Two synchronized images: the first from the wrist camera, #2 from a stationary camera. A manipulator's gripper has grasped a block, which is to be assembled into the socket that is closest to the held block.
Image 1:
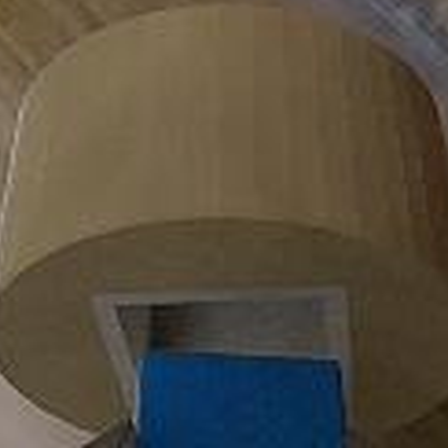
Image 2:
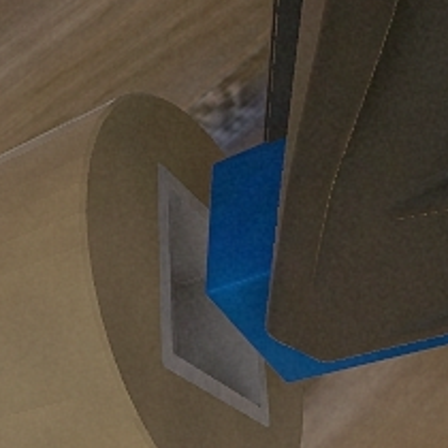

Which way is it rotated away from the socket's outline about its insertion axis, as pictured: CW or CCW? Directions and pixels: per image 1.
CW
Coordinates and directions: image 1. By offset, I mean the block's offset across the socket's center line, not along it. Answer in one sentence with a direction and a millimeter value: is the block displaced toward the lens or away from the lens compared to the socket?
It is displaced 3.6 mm toward the lens.
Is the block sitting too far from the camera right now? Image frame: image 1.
No
